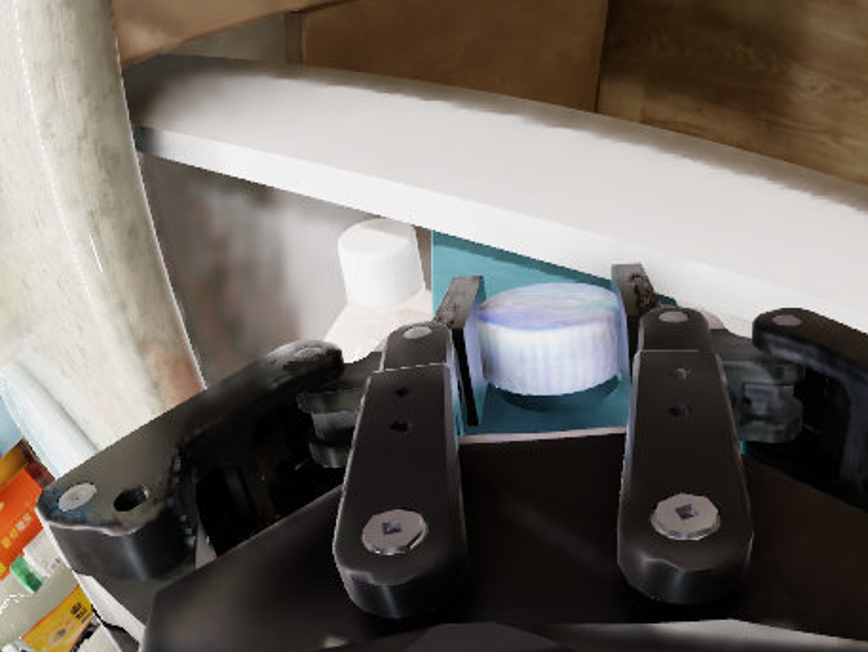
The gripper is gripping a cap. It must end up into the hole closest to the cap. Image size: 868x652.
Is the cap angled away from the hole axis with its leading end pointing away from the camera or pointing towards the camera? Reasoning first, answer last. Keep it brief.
If it were straight, the cap would be seen about 50° from end-on
It's seen about 65° from end-on
Its back end leans 65 - 50 = 15° away from the camera, so its leading end points towards the camera
Answer: Towards

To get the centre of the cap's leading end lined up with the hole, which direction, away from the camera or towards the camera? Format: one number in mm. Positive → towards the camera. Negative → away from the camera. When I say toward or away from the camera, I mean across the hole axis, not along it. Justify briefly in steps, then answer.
Leading end at (552, 362), hole at (554, 364)
Gap along the axis ≈ 9.4 mm
Pushed straight in, it lands at (553, 392)
Its miss has a component of 28.0 px towards the camera
Scale that way ≈ 2.73 px/mm
Offset = 28.0 / 2.73 = 10.3 mm
Answer: -10.3

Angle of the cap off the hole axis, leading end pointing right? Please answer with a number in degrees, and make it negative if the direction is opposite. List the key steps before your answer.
Leading end at (552, 362)
10 mm back along its center line: (549, 321)
If it were straight, that would be at (552, 326)
The difference has a component of 2.6 px left
At about 4.57 px/mm, that's 2.6 / 4.57 = 0.6 mm
Its back end leans asin(0.6 / 10) = 3° that way, so its leading end points right
Answer: 3

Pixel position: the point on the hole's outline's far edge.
(553, 323)

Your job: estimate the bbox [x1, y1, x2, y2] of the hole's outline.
[485, 323, 622, 412]

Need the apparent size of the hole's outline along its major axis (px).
137 px

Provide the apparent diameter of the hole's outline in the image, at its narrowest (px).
89 px

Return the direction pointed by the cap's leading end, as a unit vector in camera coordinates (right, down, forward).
[0.06, 0.94, 0.33]
